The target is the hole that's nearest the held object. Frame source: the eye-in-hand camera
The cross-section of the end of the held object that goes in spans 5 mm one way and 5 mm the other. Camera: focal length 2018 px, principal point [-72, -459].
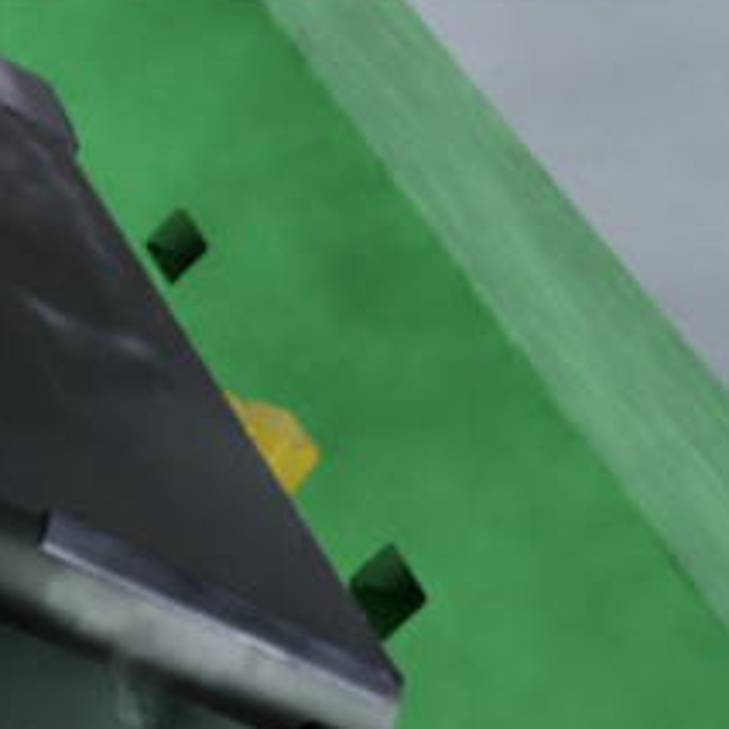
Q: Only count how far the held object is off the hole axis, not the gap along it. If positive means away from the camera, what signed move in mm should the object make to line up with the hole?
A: -1.7 mm
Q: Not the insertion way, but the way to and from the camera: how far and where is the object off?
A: 1.7 mm too far from the camera
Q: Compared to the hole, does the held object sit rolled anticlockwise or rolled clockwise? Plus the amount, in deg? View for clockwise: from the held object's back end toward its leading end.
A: 8° anticlockwise
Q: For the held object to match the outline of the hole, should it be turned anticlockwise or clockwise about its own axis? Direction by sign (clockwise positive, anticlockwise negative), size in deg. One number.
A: +8
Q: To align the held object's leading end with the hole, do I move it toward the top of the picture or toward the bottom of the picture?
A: Down
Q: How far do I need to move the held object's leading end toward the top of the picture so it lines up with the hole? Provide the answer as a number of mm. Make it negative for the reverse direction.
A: -7.8
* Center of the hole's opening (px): [386, 591]
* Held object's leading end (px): [288, 456]
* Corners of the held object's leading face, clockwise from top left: [289, 410], [323, 454], [288, 503], [255, 458]
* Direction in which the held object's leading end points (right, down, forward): [0.73, 0.44, 0.52]
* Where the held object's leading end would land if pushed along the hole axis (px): [385, 487]
